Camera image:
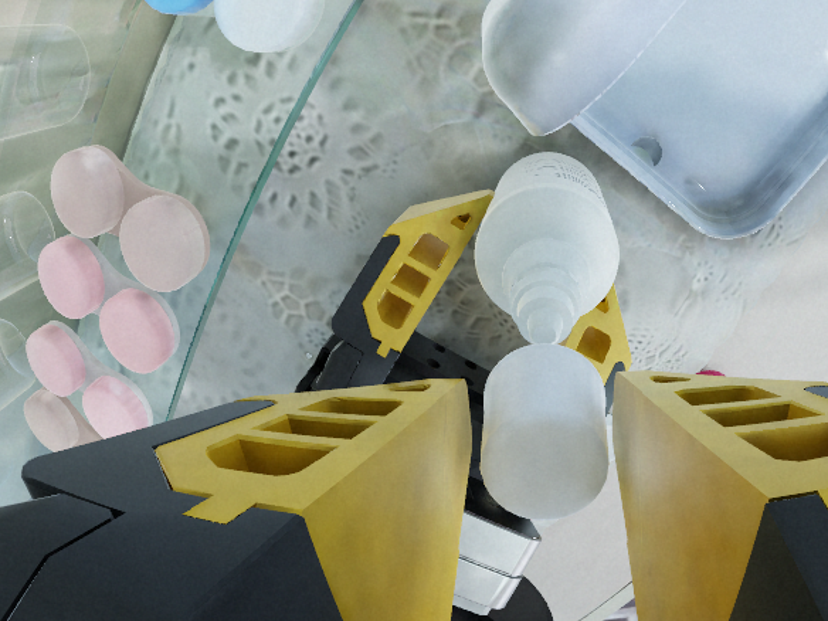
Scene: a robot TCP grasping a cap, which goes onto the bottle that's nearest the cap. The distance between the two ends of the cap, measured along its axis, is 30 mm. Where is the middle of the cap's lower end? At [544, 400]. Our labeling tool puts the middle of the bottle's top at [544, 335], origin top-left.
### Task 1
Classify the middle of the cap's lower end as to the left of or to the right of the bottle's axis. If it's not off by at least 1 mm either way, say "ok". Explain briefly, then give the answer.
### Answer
Leading end at [544, 400], bottle at [544, 335]
Gap along the axis ≈ 14.3 mm
Pushed straight on, it lands at [544, 364]
Its miss has a component of 0.1 px to the left
Scale that way ≈ 4.49 px/mm
Offset = 0.1 / 4.49 = 0.0 mm
Answer: ok
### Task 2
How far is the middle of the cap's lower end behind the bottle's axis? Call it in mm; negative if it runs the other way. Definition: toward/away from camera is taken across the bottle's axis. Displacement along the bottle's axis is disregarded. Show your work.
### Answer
Leading end at [544, 400], bottle at [544, 335]
Gap along the axis ≈ 14.3 mm
Pushed straight on, it lands at [544, 364]
Its miss has a component of 29.0 px away from the viewer
Scale that way ≈ 3.85 px/mm
Offset = 29.0 / 3.85 = 7.5 mm
Answer: +7.5
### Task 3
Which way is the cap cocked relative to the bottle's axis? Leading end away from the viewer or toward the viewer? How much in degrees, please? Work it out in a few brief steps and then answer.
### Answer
If it were straight, the cap would be seen about 35° from end-on
It's seen about 22° from end-on
Its tail end leans 35 - 22 = 13° toward the viewer, so its leading end points away from the viewer
Answer: 13 degrees away
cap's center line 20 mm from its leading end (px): [544, 443]
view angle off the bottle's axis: 28 degrees
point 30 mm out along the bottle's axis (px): [544, 415]
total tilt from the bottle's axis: 13 degrees
